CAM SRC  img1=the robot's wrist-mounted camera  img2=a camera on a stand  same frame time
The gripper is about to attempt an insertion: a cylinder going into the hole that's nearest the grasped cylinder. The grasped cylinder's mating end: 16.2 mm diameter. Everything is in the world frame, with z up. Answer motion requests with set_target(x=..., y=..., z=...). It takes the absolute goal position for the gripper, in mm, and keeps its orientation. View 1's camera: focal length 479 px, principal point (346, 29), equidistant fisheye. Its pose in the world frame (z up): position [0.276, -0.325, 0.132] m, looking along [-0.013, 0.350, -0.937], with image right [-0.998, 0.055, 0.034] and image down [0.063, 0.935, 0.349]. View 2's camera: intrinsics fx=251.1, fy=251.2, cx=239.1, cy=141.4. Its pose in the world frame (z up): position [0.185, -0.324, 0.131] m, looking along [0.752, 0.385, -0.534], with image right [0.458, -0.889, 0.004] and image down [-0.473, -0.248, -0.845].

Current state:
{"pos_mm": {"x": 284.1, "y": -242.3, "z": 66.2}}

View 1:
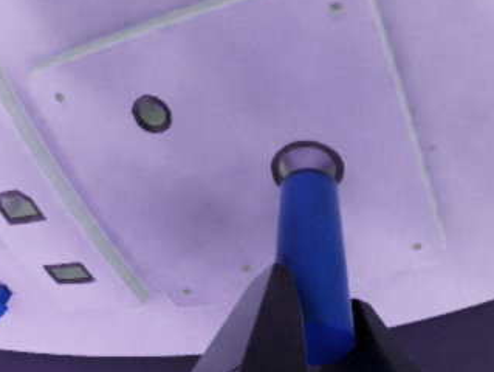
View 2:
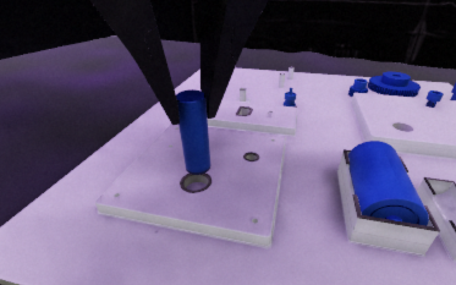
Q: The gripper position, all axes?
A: {"x": 284.1, "y": -242.3, "z": 66.2}
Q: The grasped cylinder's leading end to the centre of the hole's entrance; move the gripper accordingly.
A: set_target(x=285.4, y=-237.7, z=50.9)
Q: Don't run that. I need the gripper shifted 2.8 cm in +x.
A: set_target(x=312.1, y=-242.3, z=66.2)
